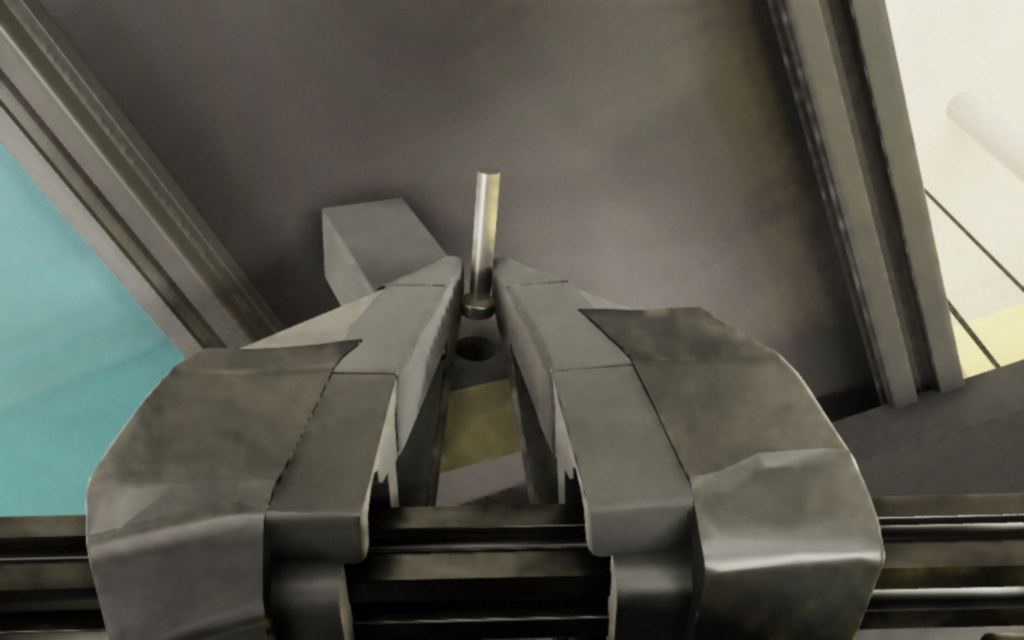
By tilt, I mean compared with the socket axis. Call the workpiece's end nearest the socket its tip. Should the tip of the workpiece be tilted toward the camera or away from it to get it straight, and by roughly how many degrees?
Away from the camera, 5°

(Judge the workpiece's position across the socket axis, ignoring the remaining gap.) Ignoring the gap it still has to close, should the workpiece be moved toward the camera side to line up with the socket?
No

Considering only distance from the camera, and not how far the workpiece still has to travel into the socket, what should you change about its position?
Move it farther from the camera
